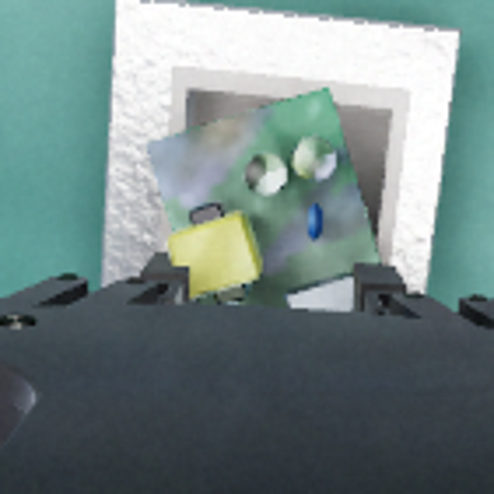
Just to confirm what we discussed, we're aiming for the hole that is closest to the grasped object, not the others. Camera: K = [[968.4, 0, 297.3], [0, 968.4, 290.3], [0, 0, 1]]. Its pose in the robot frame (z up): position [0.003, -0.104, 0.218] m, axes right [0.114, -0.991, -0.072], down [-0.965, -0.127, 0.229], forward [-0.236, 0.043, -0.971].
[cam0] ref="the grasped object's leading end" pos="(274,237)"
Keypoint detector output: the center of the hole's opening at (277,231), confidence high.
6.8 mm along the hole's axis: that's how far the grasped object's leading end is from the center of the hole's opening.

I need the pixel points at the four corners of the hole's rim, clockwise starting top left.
(186,87), (393,109), (362,367), (169,345)
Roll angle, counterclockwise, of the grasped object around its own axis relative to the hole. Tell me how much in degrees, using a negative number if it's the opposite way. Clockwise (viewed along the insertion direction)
+23
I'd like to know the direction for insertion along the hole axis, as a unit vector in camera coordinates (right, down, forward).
[0.07, -0.23, 0.97]
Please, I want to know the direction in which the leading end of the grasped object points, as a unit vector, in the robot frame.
[-0.12, 0.08, -0.99]
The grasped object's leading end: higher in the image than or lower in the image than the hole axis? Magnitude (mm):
0.0 mm
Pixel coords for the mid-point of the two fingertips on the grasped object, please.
(273,307)
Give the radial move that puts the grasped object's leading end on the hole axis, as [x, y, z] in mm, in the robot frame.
[0.0, 0.2, 0.0]
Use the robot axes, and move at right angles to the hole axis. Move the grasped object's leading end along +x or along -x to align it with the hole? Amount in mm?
0.0 mm
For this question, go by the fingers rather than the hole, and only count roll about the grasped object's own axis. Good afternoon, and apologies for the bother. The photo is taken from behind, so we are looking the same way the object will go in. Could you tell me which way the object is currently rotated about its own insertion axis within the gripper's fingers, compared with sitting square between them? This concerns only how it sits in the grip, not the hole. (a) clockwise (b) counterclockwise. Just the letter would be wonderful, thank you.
b
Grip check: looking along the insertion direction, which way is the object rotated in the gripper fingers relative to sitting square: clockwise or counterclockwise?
Counterclockwise
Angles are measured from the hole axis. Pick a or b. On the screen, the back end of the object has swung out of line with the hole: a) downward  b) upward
b
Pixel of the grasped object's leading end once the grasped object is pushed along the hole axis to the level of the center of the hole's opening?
(277,231)
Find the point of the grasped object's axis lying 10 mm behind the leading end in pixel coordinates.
(274,241)
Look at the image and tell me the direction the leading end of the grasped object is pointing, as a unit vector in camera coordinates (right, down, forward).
[-0.02, -0.12, 0.99]
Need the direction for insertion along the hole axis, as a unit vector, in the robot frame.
[0.00, 0.00, -1.00]
